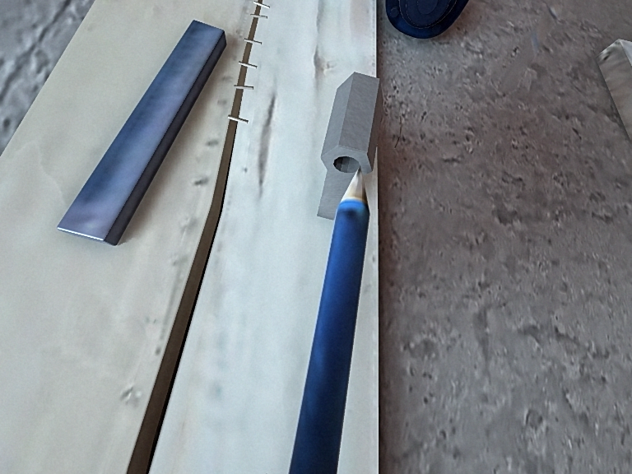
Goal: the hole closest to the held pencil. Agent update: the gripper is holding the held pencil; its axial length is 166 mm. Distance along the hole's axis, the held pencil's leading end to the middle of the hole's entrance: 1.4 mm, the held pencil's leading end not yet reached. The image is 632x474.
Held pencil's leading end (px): (360, 165)
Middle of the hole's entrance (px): (346, 165)
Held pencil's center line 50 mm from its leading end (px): (330, 359)
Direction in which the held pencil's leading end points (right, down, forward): [0.19, -0.92, 0.34]
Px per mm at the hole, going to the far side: 2.1
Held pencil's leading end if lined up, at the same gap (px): (345, 169)
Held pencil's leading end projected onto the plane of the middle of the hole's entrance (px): (361, 160)
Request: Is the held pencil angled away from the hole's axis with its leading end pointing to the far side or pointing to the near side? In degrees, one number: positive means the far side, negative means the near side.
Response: 1
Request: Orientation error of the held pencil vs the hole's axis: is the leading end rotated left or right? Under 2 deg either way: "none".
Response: none
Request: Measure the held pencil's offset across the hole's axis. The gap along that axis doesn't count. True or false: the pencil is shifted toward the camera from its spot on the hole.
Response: True
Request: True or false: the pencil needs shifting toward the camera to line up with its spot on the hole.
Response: False
